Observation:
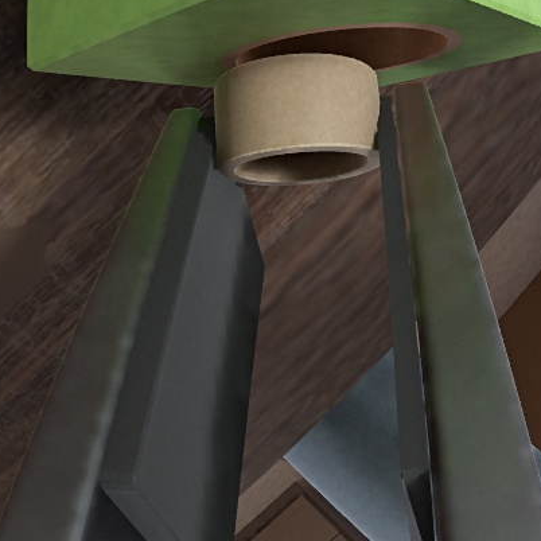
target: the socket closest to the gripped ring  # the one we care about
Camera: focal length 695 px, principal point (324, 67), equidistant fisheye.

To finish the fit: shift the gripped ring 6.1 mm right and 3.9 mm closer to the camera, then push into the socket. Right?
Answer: No. Tilt the gripped ring's back end 9.7 degrees farther from the camera, pivoting on its leading end. Then make that move, and guide it straight in.

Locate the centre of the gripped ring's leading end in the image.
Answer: (295, 83)

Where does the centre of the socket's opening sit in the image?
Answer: (342, 55)

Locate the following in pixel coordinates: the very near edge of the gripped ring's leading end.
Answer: (289, 53)

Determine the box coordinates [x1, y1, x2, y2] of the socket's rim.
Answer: [235, 27, 447, 76]

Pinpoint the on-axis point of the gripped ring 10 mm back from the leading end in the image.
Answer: (301, 160)

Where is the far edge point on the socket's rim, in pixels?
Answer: (340, 74)

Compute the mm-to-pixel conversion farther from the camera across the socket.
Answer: 1.7

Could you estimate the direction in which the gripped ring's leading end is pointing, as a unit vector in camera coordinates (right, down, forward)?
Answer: [-0.09, -0.93, 0.35]

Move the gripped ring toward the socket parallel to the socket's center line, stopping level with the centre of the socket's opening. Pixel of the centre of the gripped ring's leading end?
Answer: (293, 66)
